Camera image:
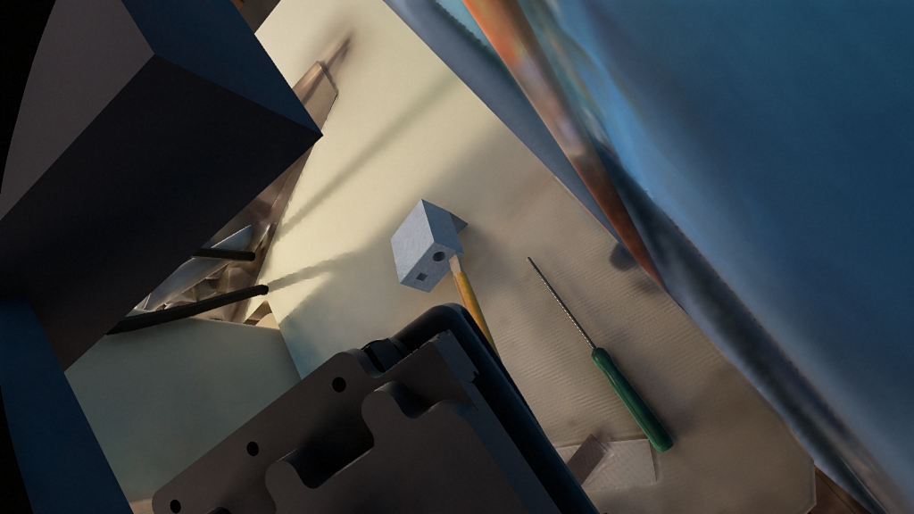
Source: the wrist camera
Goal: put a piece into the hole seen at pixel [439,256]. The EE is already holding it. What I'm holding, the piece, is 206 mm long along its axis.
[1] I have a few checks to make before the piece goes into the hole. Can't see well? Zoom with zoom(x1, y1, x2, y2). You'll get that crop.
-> zoom(410, 220, 510, 320)
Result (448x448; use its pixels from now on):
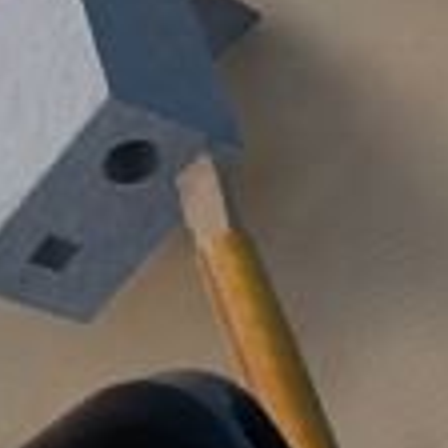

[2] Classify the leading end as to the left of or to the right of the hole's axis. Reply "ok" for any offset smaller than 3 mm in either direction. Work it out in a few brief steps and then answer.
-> Leading end at (193, 165), hole at (132, 161)
Gap along the axis ≈ 2.1 mm
Pushed straight in, it lands at (189, 153)
Its miss has a component of 56.9 px right
Scale that way ≈ 8.15 px/mm
Offset = 56.9 / 8.15 = 7.0 mm
=> Right

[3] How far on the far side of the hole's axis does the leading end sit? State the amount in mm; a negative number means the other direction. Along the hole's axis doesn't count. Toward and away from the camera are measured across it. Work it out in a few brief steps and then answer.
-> Leading end at (193, 165), hole at (132, 161)
Gap along the axis ≈ 2.1 mm
Pushed straight in, it lands at (189, 153)
Its miss has a component of 9.7 px to the far side
Scale that way ≈ 5.78 px/mm
Offset = 9.7 / 5.78 = 1.7 mm
=> 1.7

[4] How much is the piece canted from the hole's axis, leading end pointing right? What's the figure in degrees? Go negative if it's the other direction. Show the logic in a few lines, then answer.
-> Leading end at (193, 165)
30 mm back along its center line: (269, 339)
If it were straight, that would be at (253, 345)
The difference has a component of 16.7 px right
At about 8.9 px/mm, that's 16.7 / 8.9 = 1.9 mm
Its rear end leans asin(1.9 / 30) = 4° that way, so its leading end points left
=> -4
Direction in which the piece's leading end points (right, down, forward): [-0.29, -0.65, 0.70]
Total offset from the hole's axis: 7.2 mm
